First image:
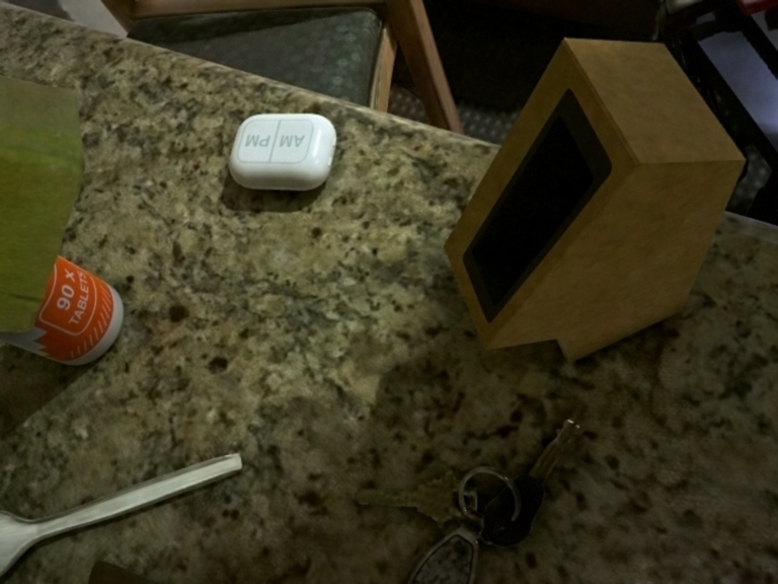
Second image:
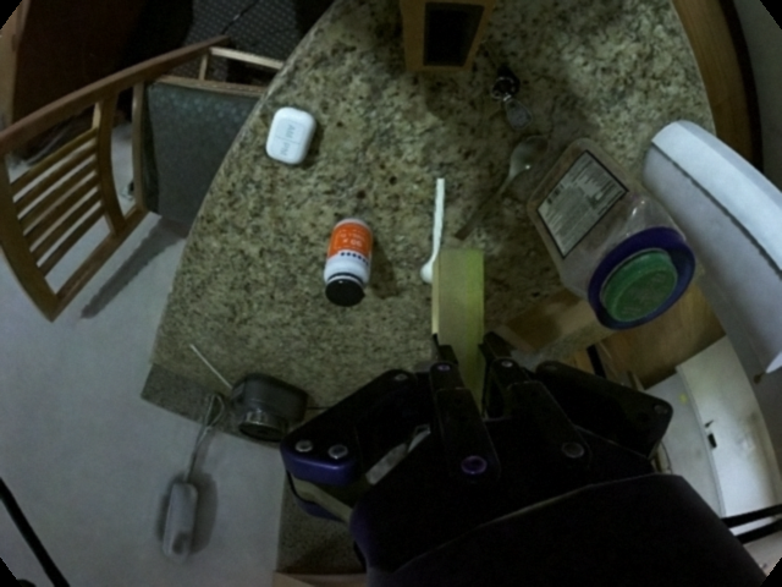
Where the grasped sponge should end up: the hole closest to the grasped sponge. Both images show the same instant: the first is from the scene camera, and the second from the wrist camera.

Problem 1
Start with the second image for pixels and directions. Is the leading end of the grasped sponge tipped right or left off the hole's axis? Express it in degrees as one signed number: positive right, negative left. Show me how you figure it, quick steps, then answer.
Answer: Leading end at (453, 256)
50 mm back along its center line: (454, 343)
If it were straight, that would be at (450, 337)
The difference has a component of 3.9 px right
At about 1.68 px/mm, that's 3.9 / 1.68 = 2.3 mm
Its back end leans asin(2.3 / 50) = 3° that way, so its leading end points left
Final answer: -3
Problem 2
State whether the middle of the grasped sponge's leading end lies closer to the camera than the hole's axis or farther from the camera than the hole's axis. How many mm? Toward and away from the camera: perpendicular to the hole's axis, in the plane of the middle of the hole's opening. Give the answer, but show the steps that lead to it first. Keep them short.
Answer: The second image: leading end at (453, 256), hole at (448, 39)
The first image: leading end at (55, 225), hole at (524, 221)
Let g be the gap along the axis, d the offset away from the second image's camera, and s the offset to the right in the second image
s ≈ -0.4 mm
In the second image it looks 115.2 mm out along the axis: 0.87 g + 0.5 d = 115.2
In the first image it looks -6.8 mm across the axis (down is positive): 0.68 d + 0.74 s = -6.8
Solving: g = 137.9 mm, d = -9.6 mm
Final answer: 9.6 mm closer
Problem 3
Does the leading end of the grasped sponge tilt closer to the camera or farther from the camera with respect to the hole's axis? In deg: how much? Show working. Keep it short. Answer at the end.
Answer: If it were straight, the grasped sponge would be seen about 98° from end-on
It's seen about 83° from end-on
Its back end leans 98 - 83 = 15° closer to the camera, so its leading end points farther from the camera
Final answer: 15° farther
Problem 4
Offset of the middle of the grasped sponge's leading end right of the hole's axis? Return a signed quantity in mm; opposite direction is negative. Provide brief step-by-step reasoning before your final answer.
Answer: Leading end at (453, 256), hole at (448, 39)
Gap along the axis ≈ 138.1 mm
Pushed straight in, it lands at (447, 32)
Its miss has a component of 0.7 px left
Scale that way ≈ 1.64 px/mm
Offset = 0.7 / 1.64 = 0.4 mm
Final answer: -0.4
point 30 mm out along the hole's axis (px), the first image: (443, 226)
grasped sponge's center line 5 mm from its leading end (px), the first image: (32, 223)
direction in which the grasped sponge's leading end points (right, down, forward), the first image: [0.80, 0.04, 0.59]
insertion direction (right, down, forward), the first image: [0.92, -0.10, 0.38]
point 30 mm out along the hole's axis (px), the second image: (451, 80)
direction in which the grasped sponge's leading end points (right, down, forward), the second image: [-0.01, -1.00, 0.02]
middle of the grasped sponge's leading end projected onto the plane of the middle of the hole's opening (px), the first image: (535, 199)
